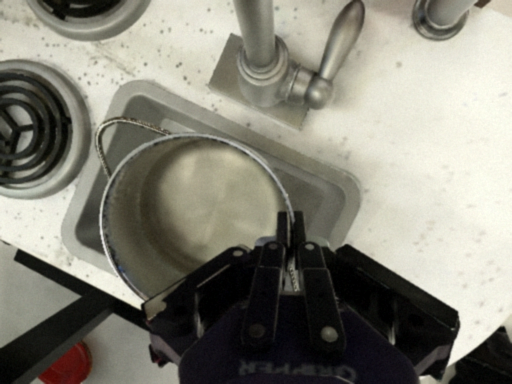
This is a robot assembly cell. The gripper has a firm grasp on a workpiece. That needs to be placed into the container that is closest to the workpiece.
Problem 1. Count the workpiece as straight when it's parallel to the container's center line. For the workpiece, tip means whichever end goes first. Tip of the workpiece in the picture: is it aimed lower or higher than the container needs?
higher
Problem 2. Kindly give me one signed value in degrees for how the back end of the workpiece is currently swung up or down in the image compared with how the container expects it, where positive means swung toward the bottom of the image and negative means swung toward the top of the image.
+8°
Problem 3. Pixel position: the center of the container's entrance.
(205, 216)
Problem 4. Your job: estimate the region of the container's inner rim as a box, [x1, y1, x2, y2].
[71, 89, 351, 340]
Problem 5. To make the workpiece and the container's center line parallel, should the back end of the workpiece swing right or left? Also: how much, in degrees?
right, 1°
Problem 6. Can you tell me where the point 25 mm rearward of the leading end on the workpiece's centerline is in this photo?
(209, 217)
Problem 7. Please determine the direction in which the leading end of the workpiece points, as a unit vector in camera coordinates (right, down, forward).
[0.10, -0.22, 0.97]
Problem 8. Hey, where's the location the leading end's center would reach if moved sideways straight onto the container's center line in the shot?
(195, 222)
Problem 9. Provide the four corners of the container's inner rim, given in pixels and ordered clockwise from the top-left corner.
(132, 89), (351, 192), (277, 340), (71, 238)
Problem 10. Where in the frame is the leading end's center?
(216, 208)
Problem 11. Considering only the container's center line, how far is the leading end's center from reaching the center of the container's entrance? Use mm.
Unclear from this far: probably 23 to 54 mm. A closer look would help.
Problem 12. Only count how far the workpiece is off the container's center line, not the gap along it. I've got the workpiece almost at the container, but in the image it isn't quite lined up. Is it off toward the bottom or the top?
top
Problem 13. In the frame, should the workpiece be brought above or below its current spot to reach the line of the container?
Below
